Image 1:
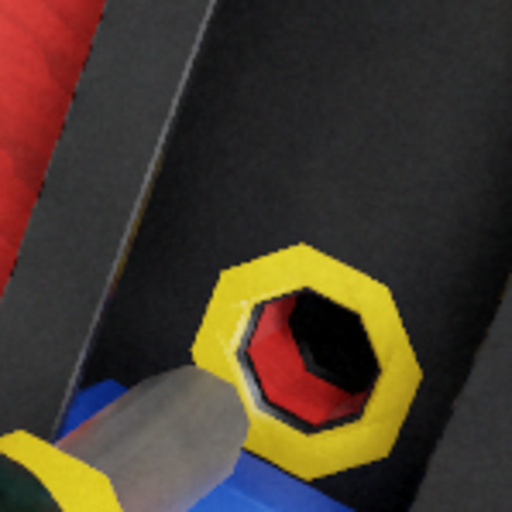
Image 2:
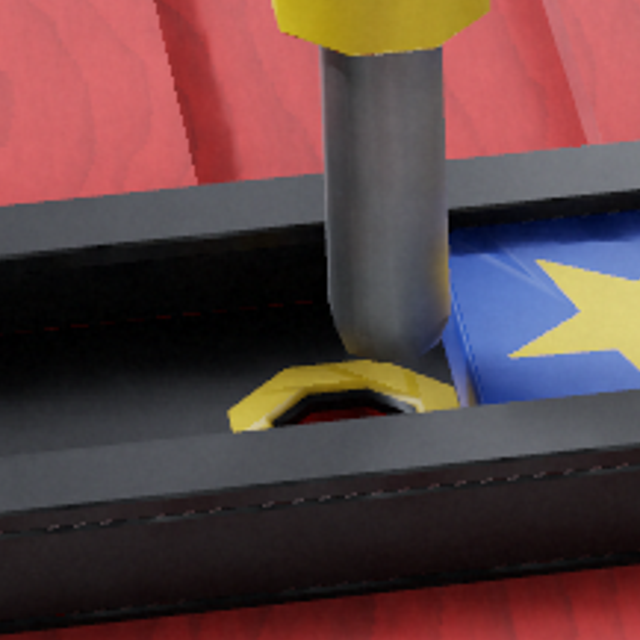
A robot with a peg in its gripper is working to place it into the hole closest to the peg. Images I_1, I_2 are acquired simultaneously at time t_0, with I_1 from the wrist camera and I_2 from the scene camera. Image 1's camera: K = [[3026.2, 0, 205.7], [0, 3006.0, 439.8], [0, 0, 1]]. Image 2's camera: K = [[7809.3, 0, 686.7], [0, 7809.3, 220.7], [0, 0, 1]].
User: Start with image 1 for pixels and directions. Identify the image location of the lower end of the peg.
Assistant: (204, 414)
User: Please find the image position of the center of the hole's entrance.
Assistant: (305, 363)
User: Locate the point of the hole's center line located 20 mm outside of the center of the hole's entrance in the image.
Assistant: (200, 439)
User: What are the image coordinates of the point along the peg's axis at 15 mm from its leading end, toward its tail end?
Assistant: (122, 477)
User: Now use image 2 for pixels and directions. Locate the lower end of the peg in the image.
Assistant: (390, 340)
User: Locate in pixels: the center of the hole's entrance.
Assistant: (347, 425)
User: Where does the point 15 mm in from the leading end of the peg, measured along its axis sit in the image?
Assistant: (385, 173)
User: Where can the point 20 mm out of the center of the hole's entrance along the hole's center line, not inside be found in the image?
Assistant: (338, 208)
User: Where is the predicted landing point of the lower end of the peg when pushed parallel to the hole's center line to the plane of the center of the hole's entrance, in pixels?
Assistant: (394, 444)
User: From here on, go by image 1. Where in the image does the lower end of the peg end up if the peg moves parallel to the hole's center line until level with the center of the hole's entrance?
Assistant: (254, 378)
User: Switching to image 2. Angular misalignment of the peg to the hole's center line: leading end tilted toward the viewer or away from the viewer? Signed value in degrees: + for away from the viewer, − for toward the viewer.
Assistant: -1
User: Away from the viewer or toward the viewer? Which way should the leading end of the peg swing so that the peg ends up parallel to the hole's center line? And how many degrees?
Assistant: 1° away
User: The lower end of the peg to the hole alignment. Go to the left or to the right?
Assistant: Left
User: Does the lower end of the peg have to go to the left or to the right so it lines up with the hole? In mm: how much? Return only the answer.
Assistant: 4 mm left
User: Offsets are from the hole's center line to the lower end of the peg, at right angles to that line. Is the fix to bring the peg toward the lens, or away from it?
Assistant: Away from the lens, 3 mm.
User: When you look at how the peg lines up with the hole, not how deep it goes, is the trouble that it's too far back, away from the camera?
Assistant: No
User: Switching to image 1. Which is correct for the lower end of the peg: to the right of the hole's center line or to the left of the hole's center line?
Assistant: Left
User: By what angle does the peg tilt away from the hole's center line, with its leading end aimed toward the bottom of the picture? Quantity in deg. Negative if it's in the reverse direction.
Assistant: -1
